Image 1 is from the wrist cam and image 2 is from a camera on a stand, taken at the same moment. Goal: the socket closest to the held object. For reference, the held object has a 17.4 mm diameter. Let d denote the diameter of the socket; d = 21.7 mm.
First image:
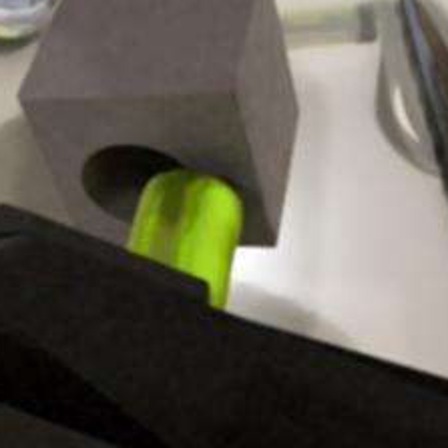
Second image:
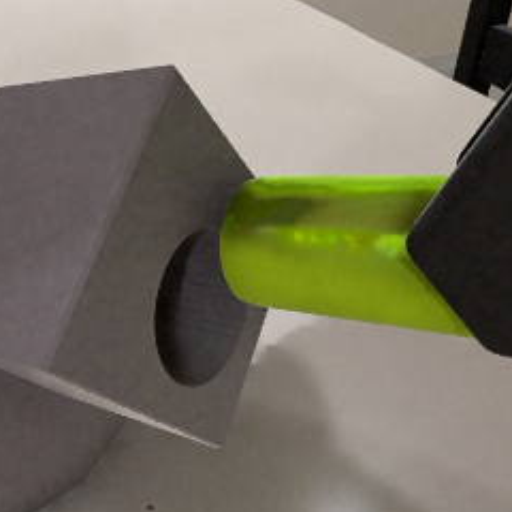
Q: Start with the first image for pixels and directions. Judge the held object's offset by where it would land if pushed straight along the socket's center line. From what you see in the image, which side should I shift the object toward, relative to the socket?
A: The left
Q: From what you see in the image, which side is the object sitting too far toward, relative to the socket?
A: The right
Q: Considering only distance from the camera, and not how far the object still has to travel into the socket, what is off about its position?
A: It is too close to the camera
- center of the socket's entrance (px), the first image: [140, 187]
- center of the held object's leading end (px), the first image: [193, 200]
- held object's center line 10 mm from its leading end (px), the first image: [182, 246]
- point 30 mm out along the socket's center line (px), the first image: [96, 332]
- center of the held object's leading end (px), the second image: [250, 240]
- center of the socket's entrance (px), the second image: [206, 307]
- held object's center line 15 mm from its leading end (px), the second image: [357, 248]
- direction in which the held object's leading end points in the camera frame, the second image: [-0.80, -0.10, 0.59]
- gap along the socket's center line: 3.2 mm
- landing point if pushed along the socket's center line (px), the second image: [230, 238]
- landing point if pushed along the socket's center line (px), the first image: [197, 186]
